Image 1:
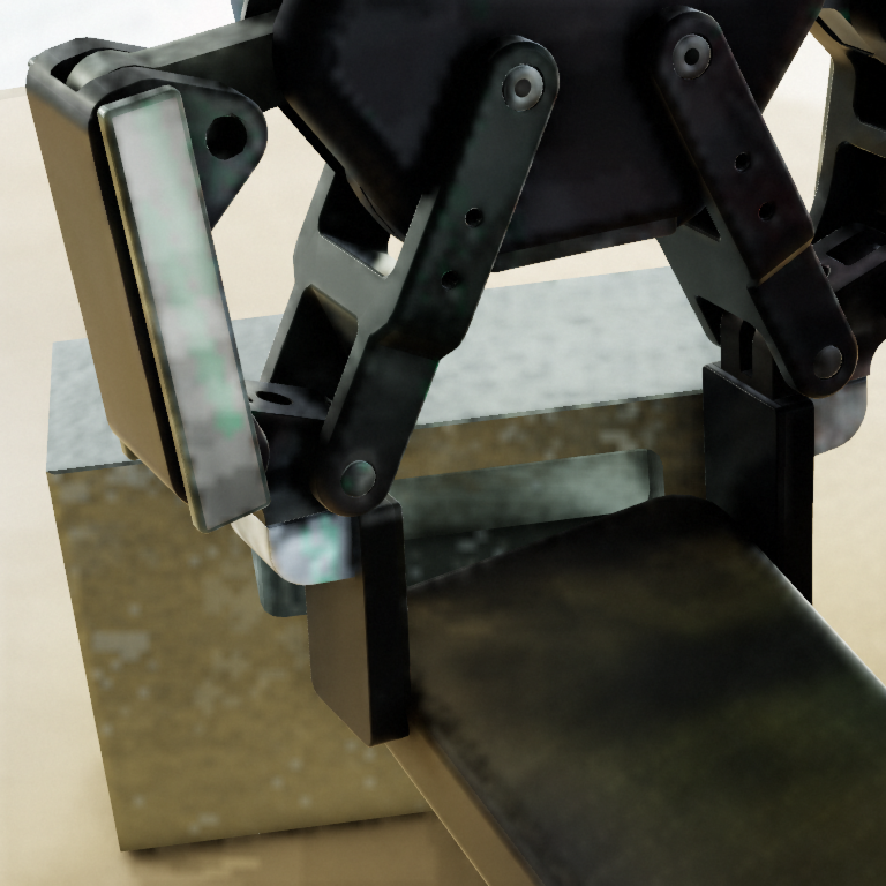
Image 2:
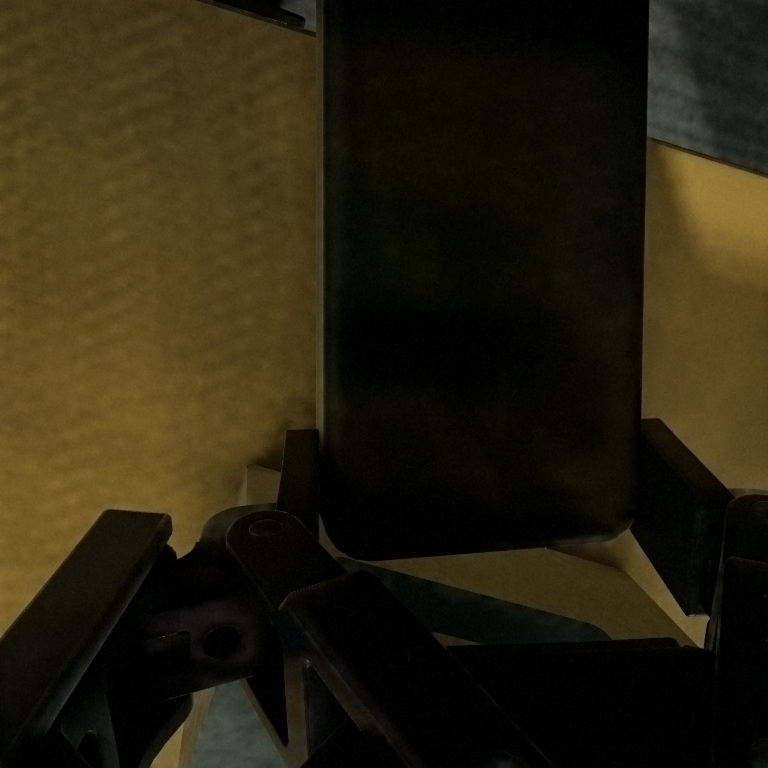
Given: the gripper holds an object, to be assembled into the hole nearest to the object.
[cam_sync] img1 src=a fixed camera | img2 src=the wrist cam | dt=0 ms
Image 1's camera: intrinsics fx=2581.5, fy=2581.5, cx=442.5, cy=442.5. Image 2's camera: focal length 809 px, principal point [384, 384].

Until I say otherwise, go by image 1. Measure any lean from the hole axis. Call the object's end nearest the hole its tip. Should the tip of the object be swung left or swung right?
It should be swung right.
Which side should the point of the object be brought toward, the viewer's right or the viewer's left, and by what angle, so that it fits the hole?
The viewer's right, 19°
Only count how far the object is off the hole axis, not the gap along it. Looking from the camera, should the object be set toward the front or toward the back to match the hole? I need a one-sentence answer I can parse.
It should be set toward the front.
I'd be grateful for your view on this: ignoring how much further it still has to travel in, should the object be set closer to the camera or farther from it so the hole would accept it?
closer
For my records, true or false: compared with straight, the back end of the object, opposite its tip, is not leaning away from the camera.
False
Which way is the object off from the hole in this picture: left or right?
right
